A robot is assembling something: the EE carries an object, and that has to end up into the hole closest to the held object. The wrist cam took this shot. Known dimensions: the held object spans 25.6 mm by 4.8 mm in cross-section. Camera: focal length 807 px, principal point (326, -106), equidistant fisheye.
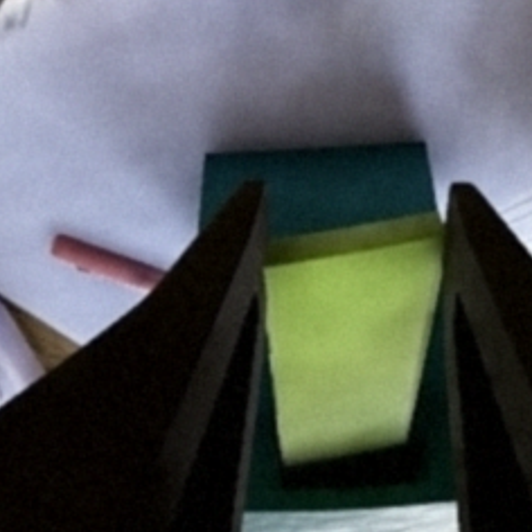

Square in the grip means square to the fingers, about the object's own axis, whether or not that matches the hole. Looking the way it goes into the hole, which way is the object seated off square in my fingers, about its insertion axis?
Counterclockwise
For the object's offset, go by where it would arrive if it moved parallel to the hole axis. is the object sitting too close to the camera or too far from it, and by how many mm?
too far from the camera, 4 mm
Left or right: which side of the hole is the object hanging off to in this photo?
left
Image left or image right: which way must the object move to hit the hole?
Image right
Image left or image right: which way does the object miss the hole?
Image left
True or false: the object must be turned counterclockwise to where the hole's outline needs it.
False
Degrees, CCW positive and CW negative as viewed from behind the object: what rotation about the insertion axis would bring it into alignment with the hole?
-10.0°
